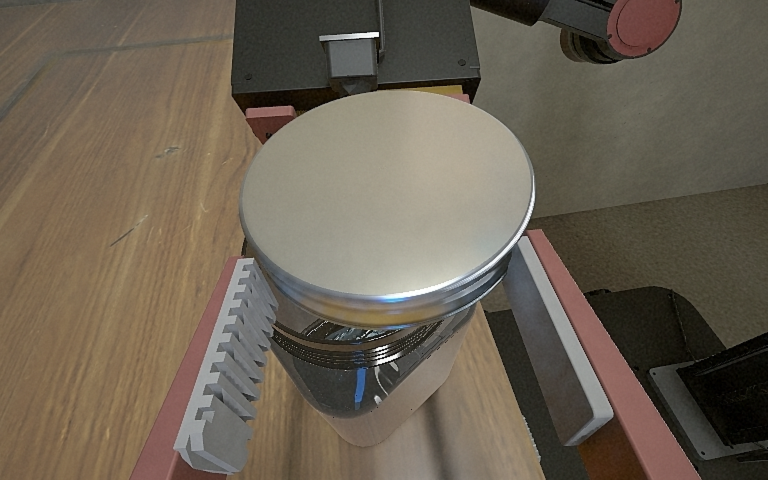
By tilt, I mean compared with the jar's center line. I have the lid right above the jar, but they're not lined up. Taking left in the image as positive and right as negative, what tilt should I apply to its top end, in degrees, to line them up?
-3°
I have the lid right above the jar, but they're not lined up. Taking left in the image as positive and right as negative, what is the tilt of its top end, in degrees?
3°
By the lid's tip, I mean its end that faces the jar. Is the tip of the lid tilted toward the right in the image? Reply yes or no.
yes
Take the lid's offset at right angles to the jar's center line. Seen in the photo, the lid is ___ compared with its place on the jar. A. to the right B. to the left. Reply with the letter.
A
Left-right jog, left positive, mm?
13.9 mm
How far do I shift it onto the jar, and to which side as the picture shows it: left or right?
13.9 mm to the left
